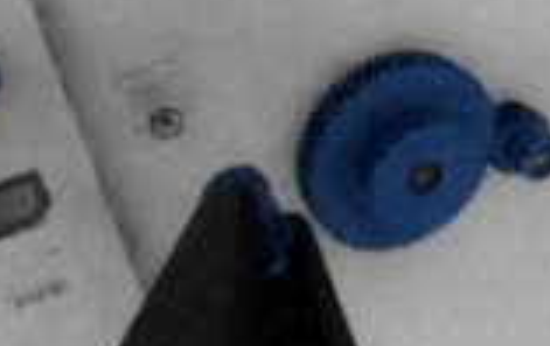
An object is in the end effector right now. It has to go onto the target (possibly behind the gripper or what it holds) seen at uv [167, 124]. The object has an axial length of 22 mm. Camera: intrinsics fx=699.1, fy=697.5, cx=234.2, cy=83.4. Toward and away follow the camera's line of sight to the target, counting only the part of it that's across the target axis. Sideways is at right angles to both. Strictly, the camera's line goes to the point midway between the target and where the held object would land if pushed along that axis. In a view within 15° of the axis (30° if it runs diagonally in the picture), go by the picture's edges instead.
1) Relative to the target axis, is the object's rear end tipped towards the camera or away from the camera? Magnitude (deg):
Away, 11°
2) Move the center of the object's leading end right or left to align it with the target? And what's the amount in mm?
Left, 5.1 mm
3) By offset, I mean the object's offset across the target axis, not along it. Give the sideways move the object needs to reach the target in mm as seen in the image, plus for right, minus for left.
-5.1 mm
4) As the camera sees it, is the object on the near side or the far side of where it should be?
the far side
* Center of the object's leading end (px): (232,192)
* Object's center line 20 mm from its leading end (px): (273,259)
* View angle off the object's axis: 46°
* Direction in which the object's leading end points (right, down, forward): [-0.38, -0.50, 0.77]
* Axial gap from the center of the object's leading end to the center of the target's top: 29.2 mm
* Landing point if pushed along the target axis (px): (196,133)
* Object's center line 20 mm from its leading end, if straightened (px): (265,246)
